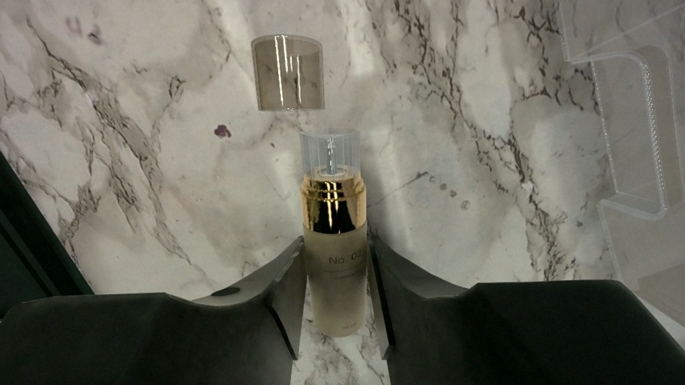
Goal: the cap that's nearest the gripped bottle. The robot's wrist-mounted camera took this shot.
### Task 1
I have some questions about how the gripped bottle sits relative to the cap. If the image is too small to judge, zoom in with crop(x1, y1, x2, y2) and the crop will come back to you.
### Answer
crop(220, 80, 470, 330)
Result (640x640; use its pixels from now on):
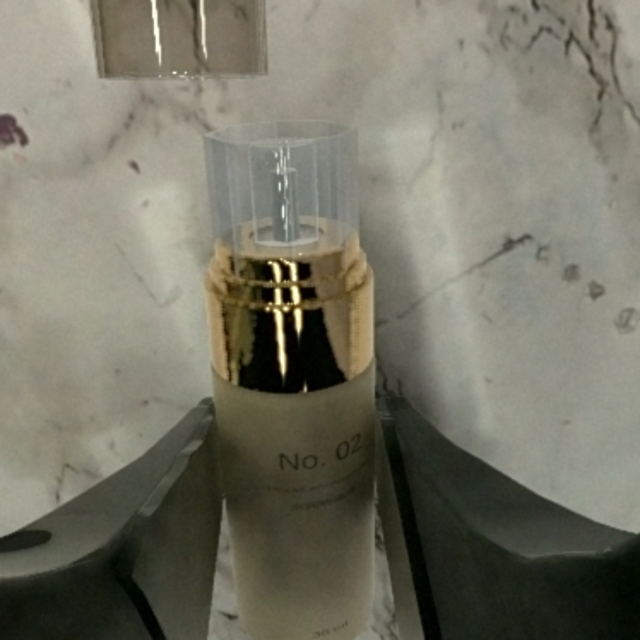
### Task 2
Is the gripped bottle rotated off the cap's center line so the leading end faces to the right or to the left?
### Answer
Left
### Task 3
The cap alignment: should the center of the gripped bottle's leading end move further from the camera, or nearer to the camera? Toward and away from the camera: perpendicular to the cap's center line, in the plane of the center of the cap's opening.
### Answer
Further
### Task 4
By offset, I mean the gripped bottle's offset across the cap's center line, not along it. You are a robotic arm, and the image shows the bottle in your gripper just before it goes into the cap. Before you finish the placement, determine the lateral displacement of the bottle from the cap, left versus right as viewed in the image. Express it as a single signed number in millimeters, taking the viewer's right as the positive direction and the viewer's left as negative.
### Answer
+17.5 mm
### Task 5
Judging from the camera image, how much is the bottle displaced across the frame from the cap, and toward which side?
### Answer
17.5 mm toward the right
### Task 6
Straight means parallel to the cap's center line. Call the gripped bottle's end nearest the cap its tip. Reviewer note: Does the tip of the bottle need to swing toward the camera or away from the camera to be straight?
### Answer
The tip needs to swing 5° away from the camera.
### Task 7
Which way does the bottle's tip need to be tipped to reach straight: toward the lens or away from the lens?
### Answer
Away from the lens, by 5°.
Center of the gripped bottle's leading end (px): (280,130)
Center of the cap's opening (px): (185,78)
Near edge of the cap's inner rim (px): (179,76)
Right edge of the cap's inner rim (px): (263,77)
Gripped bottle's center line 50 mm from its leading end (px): (293,371)
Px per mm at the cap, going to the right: 5.1
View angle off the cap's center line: 89°
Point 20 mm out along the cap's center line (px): (192,179)
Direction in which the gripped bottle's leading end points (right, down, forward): [-0.03, -0.92, -0.38]
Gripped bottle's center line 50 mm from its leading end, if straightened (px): (288,381)
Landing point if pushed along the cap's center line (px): (279,74)
